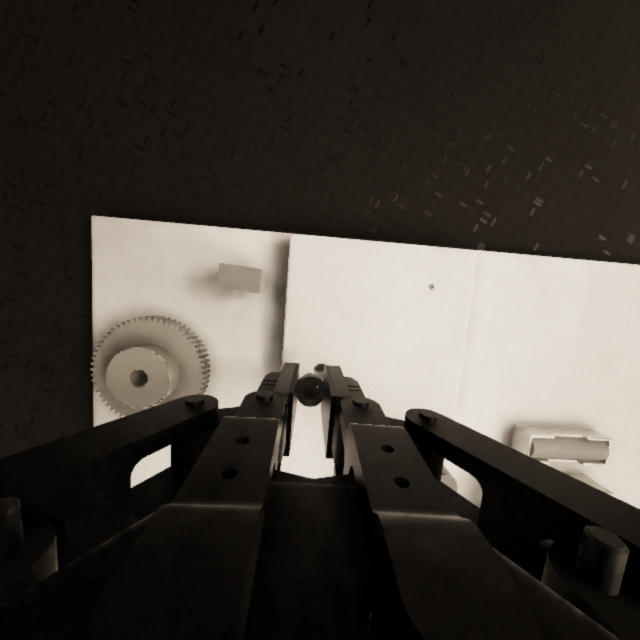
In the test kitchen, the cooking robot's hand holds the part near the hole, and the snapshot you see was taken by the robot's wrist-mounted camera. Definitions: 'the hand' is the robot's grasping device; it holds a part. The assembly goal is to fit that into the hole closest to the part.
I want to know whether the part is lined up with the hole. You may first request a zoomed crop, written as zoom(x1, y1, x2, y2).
zoom(250, 340, 350, 440)
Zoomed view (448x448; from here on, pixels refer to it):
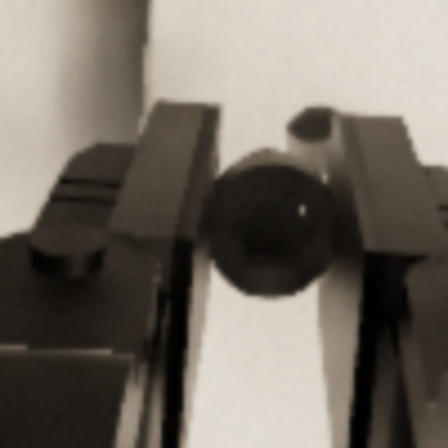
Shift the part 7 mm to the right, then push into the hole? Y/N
No. Tilt the part's rear end 10° away from the viewer, pivoting on its leading end. Then make that move, and guide it straight in.
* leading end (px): (265, 183)
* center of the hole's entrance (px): (319, 140)
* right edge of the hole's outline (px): (354, 135)
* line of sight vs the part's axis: 9°
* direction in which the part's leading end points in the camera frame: [-0.06, 0.06, 1.00]
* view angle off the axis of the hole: 17°
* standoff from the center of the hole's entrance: 14 mm
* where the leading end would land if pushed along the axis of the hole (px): (263, 148)
